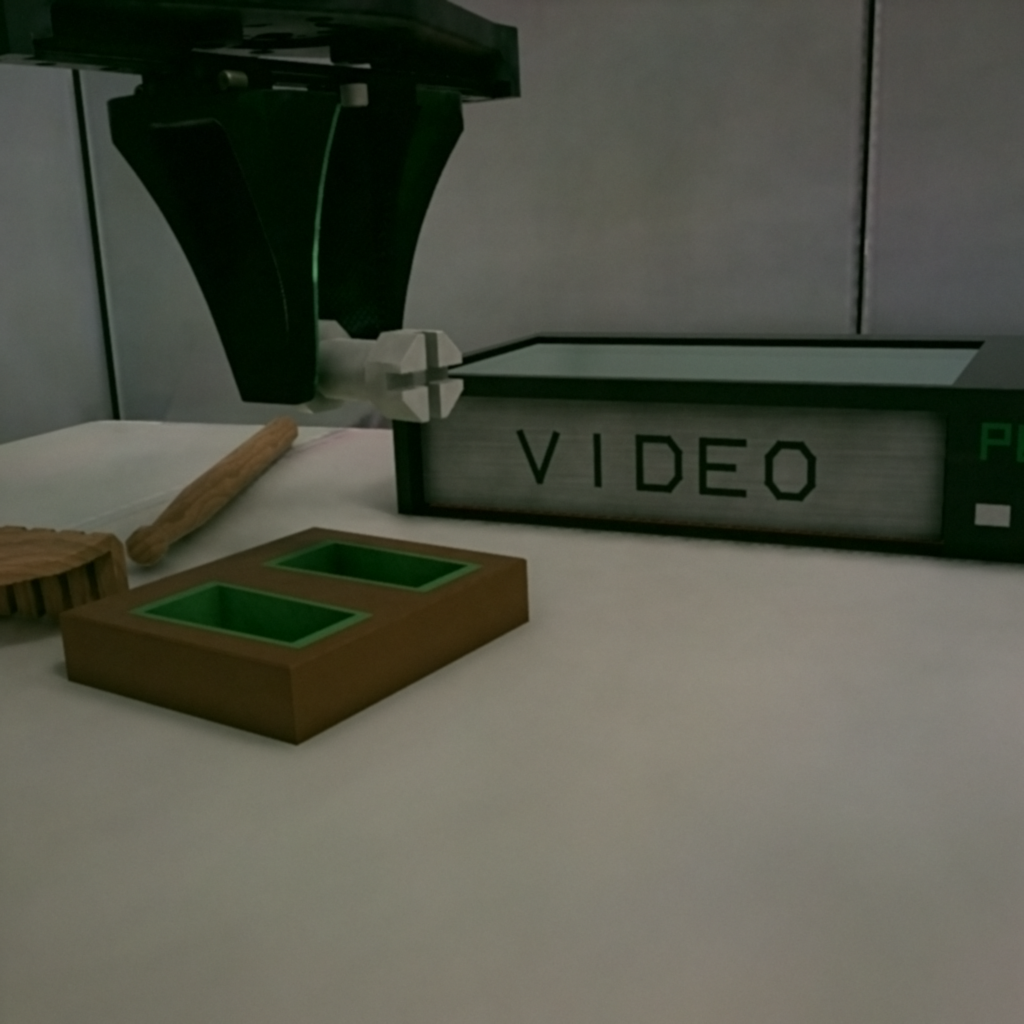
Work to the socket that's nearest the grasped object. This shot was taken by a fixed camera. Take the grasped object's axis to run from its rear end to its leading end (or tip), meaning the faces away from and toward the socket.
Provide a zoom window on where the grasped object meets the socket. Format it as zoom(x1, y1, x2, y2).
zoom(140, 230, 550, 640)
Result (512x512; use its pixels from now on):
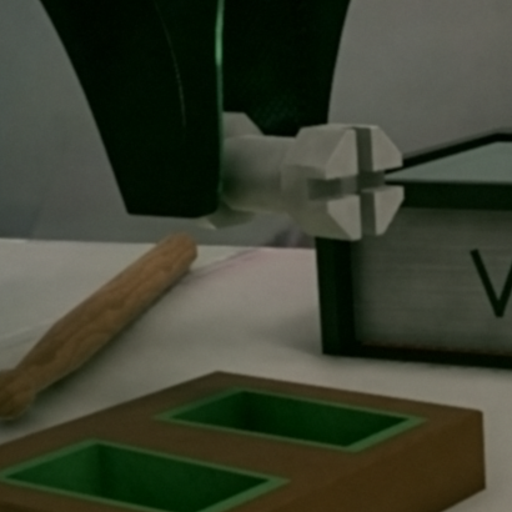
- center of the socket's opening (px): (289, 417)
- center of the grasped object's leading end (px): (286, 232)
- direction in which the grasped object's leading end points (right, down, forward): [0.04, 0.97, 0.25]
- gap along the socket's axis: 40 mm
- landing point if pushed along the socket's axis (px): (300, 427)
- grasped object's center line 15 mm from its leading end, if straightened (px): (281, 155)
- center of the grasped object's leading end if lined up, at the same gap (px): (275, 226)
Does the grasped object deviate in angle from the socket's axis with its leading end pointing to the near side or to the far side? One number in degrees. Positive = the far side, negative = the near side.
+0.1
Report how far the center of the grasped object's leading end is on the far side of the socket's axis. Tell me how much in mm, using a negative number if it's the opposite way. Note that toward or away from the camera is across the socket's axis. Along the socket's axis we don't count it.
-7
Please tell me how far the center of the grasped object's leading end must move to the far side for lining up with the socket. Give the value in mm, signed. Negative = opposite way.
+7
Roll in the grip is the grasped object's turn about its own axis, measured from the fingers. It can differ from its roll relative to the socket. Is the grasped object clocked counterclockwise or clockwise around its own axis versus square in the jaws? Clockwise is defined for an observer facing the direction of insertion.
clockwise
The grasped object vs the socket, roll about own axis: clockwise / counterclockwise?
clockwise
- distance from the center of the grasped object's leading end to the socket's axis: 8 mm
